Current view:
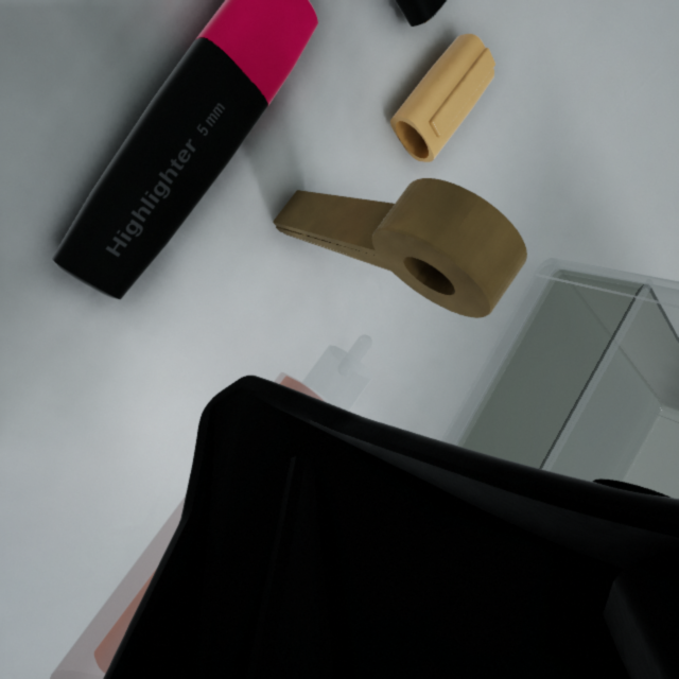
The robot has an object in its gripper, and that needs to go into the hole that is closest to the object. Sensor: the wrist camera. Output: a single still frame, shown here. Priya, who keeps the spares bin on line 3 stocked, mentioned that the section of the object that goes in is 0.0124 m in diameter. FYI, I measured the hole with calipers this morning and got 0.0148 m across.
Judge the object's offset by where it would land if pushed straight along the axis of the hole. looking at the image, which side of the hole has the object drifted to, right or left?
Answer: left
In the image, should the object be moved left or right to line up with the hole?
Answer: Right
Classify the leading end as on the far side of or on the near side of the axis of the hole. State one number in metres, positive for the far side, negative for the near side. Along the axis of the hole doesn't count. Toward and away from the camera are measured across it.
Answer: -0.0036
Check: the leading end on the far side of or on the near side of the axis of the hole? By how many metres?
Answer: near side, 0.0036 m
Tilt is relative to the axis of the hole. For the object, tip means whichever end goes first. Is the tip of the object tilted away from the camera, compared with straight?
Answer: Yes
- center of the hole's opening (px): [428, 276]
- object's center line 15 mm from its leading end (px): [331, 387]
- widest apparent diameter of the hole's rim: 61 px
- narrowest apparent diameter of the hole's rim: 20 px
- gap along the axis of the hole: 0.0213 m
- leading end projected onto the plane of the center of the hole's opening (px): [420, 264]
